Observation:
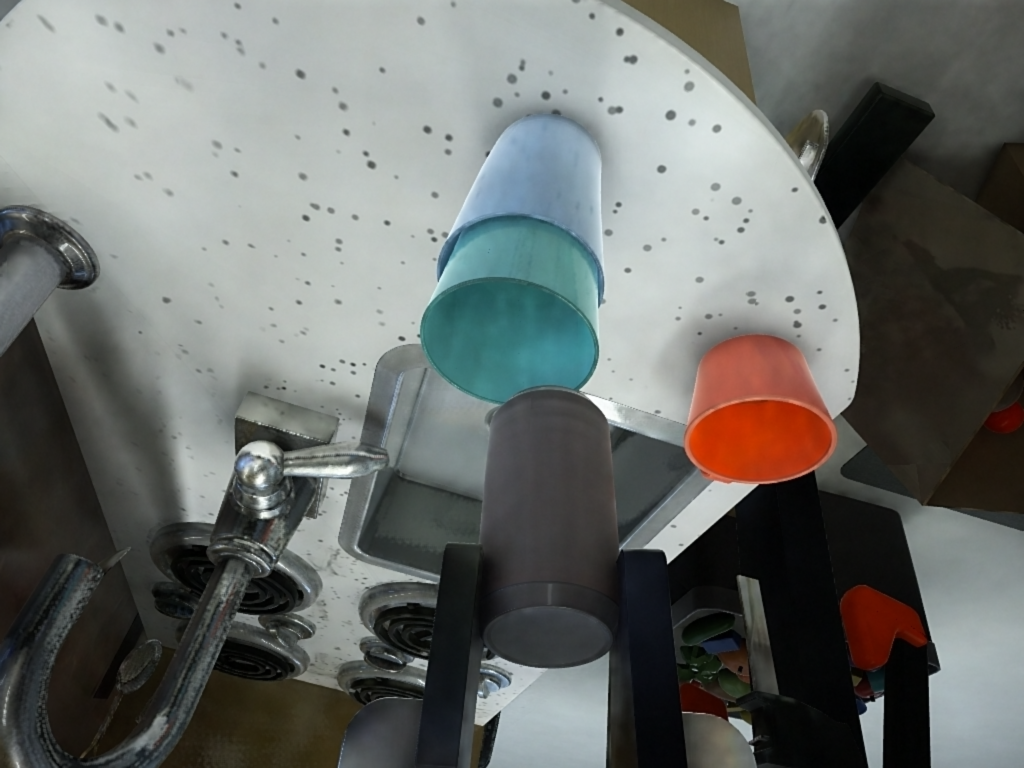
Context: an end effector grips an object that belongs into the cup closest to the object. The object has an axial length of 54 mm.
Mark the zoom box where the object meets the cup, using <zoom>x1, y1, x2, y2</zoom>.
<zoom>290, 120, 880, 710</zoom>
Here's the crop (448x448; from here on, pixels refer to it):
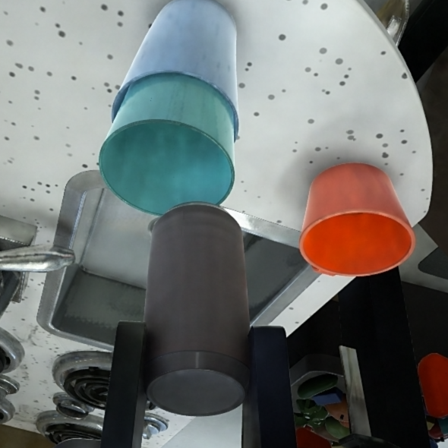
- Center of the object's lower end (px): (196, 228)
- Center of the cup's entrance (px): (165, 172)
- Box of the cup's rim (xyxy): [102, 123, 230, 214]
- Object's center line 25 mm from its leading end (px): (196, 294)
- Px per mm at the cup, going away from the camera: 2.0
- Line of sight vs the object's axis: 46°
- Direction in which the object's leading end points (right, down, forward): [0.04, -0.69, 0.73]
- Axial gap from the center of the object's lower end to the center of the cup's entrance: 25.6 mm
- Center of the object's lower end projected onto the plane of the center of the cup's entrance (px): (205, 170)
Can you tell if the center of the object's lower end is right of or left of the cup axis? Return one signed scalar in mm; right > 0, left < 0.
13.3
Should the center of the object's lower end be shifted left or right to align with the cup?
Left
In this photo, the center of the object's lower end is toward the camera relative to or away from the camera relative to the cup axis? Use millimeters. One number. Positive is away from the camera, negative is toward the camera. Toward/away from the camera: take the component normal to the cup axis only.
-4.8
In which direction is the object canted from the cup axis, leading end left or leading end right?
Left
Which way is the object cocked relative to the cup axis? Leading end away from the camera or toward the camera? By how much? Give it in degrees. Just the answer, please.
6° away
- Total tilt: 8°
